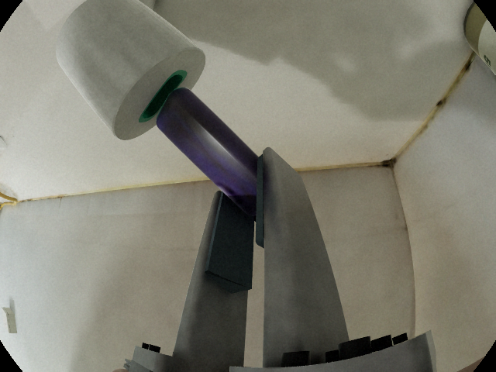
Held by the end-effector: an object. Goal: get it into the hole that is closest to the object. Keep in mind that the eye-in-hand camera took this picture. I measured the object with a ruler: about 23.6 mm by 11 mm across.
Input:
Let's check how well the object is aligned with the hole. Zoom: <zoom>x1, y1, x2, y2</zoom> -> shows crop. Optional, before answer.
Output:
<zoom>120, 60, 310, 250</zoom>
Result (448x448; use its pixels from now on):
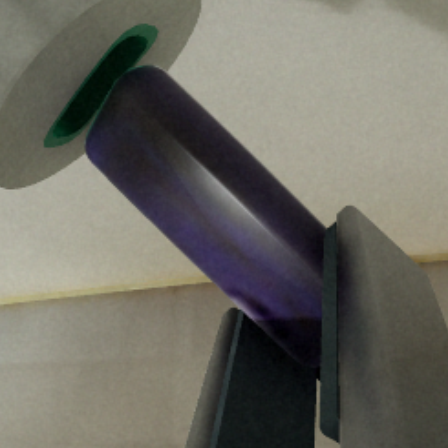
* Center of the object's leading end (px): (109, 102)
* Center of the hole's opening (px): (99, 87)
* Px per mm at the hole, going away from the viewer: 2.0
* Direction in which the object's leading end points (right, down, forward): [-0.70, -0.69, -0.20]
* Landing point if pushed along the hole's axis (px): (102, 94)
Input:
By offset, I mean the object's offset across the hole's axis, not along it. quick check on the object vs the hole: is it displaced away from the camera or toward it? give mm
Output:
away from the camera, 3.7 mm
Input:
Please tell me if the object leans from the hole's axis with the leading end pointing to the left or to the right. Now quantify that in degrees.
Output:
Left, 0.6 deg
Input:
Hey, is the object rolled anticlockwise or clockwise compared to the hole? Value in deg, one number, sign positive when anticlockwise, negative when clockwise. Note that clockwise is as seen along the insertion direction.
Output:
18.2
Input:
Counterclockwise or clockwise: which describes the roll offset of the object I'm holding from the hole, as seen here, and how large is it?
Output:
Counterclockwise, 18.2°.
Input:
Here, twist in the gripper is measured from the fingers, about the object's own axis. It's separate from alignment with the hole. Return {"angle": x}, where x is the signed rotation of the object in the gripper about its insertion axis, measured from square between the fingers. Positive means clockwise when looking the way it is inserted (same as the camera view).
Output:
{"angle": -9.7}
